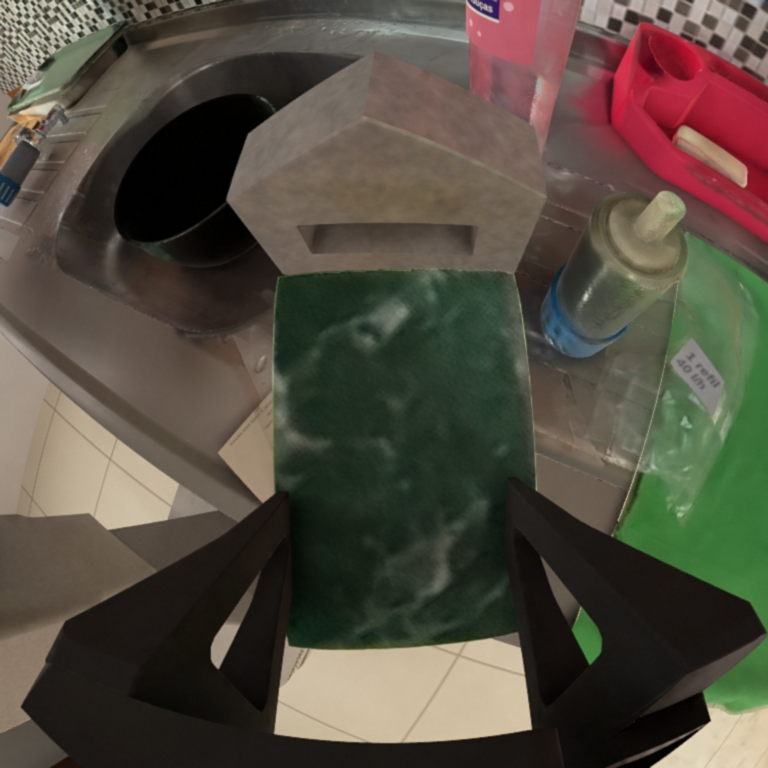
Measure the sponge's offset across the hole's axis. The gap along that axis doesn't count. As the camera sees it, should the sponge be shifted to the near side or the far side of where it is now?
the far side
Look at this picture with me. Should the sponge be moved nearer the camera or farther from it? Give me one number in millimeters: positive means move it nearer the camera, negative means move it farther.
-31 mm
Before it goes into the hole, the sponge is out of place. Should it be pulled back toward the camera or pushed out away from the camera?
Pushed out
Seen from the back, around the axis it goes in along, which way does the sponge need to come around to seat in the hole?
Counterclockwise
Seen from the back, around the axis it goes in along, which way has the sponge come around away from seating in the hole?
Clockwise
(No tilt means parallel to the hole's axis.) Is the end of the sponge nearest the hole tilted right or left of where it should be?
left
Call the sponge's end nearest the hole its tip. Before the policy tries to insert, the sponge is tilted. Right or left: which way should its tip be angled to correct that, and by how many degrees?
Right, 6 degrees
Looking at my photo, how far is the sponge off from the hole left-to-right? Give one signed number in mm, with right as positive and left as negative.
+4 mm
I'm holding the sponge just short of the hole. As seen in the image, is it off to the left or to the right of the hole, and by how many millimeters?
To the right, 4 mm
